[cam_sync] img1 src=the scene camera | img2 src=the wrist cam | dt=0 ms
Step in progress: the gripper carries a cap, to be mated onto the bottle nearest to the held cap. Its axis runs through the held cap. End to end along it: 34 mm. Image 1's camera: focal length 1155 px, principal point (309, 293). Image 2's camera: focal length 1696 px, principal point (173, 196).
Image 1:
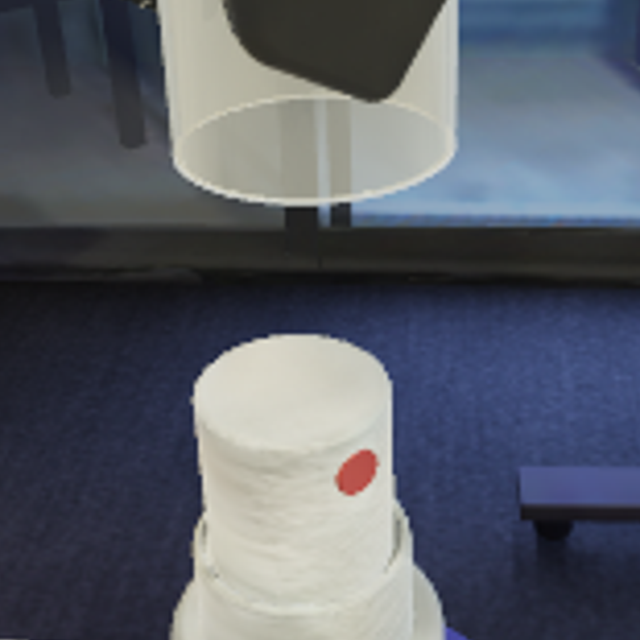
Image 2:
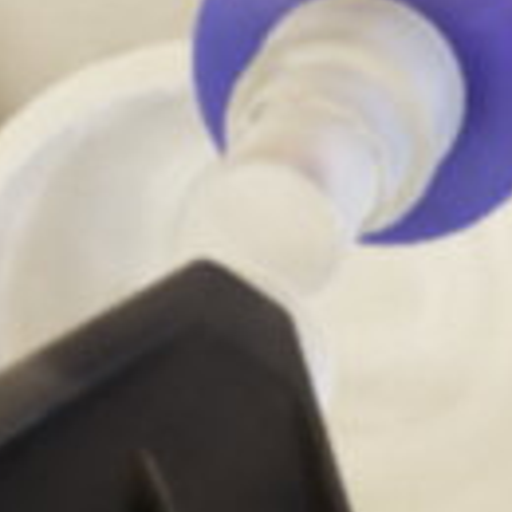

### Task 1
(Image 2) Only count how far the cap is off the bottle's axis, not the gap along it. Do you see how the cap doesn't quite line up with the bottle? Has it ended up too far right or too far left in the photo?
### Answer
It's ended up too far right.
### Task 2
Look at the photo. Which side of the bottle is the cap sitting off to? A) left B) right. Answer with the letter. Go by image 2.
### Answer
B
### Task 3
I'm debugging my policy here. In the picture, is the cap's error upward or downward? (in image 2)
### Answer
Downward
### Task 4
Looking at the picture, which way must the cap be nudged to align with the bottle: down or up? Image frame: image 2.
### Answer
Up
